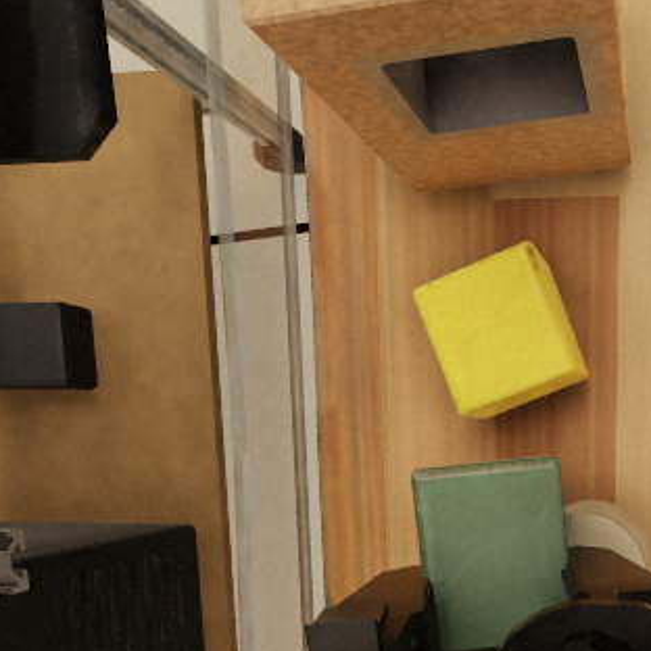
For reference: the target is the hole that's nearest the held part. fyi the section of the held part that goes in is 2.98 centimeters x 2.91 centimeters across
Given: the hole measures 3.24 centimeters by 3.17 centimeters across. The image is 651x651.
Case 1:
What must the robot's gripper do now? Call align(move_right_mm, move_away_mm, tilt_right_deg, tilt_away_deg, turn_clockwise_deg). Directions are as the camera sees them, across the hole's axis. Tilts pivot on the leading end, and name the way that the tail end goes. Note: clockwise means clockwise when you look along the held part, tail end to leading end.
align(7.9, -17.0, 0, 1, -9)

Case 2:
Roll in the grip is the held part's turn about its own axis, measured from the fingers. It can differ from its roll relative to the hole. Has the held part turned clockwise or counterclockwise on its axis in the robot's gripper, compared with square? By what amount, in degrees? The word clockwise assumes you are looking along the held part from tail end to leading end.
1.9° counterclockwise

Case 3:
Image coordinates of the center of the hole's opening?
[494, 91]

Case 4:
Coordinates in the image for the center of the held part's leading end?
[488, 461]

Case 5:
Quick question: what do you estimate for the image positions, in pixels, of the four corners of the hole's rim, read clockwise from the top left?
[378, 64], [574, 35], [590, 112], [431, 134]

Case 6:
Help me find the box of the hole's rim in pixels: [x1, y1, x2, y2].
[378, 35, 590, 134]

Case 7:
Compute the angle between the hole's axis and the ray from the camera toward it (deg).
68.1

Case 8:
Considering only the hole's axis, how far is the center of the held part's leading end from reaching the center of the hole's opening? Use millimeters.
66 mm

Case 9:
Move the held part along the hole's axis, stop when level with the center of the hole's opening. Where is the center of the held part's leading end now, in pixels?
[455, 130]

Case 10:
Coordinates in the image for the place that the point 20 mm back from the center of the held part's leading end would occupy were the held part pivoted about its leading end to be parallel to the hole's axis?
[496, 553]
